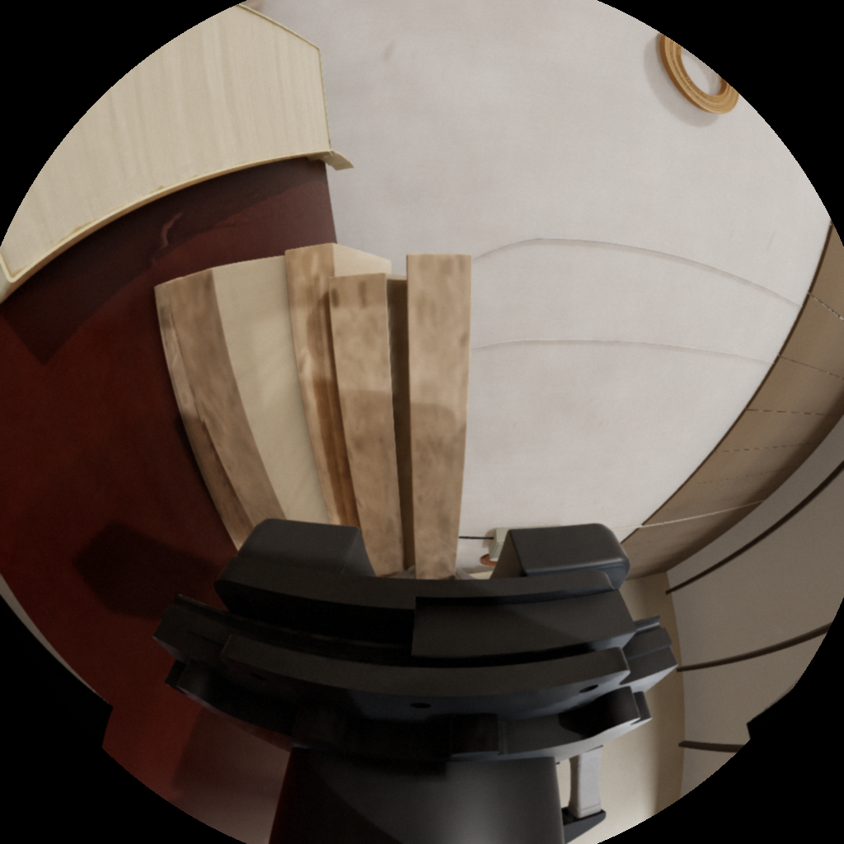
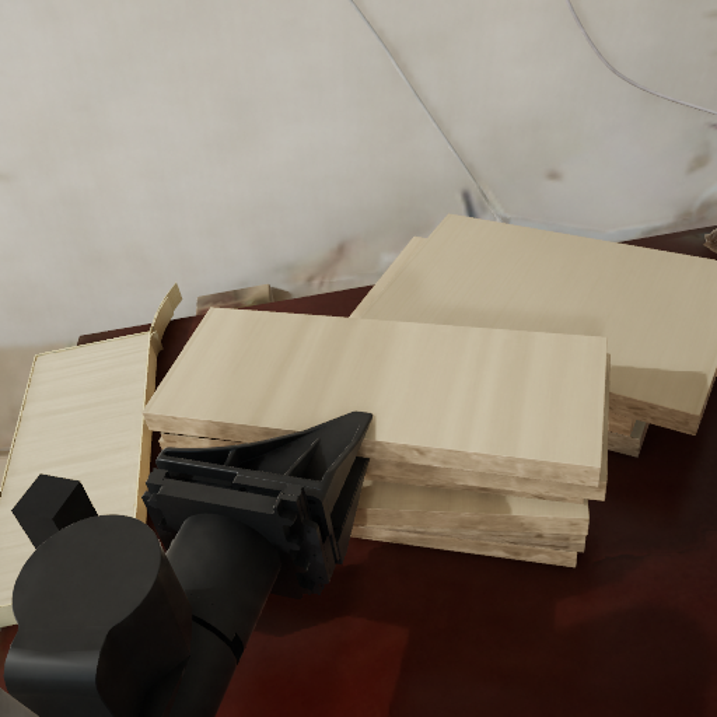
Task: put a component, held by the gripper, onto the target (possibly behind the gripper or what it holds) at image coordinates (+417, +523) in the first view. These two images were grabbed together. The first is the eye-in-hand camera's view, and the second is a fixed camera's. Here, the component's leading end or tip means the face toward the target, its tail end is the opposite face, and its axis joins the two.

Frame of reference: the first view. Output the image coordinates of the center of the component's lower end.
x=423, y=523
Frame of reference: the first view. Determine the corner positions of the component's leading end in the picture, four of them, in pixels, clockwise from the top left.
x=406, y=253, x=426, y=271, x=427, y=584, x=420, y=685
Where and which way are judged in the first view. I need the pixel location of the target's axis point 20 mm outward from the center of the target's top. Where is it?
x=450, y=523
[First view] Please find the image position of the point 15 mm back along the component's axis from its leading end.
x=448, y=524
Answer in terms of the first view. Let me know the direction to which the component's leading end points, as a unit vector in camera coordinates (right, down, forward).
[-1.00, -0.02, 0.06]
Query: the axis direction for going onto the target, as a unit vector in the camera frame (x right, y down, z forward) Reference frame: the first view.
[-1.00, -0.01, 0.07]
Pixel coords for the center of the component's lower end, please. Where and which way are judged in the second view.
x=377, y=393
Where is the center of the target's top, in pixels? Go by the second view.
x=385, y=393
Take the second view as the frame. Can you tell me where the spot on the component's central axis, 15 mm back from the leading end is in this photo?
x=375, y=376
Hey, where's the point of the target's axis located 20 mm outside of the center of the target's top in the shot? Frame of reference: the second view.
x=382, y=370
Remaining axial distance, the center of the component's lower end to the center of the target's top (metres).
0.004 m
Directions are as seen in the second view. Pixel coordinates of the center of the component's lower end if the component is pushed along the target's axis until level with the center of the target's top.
x=378, y=397
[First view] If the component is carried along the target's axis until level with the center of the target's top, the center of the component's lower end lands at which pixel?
x=416, y=523
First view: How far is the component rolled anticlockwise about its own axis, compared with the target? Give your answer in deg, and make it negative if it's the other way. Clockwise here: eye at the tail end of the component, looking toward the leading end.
-1
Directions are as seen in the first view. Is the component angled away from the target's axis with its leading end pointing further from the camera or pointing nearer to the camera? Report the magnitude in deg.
Nearer, 1°
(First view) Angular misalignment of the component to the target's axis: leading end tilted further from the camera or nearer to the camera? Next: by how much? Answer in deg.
Nearer, 1°
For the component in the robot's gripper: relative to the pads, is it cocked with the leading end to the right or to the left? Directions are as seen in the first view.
Left
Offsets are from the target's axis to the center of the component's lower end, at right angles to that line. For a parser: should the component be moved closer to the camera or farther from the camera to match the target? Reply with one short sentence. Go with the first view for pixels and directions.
It should be moved farther from the camera.
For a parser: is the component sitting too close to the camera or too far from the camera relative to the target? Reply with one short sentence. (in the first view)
It is too close to the camera.
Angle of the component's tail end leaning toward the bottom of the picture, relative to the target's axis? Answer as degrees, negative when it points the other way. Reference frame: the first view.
1
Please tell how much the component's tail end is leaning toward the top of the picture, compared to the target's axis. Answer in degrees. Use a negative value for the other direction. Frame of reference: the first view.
-1
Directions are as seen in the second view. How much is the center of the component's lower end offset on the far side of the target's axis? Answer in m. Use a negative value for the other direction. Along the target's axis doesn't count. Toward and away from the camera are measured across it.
-0.003
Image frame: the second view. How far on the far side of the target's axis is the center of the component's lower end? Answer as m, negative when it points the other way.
-0.003
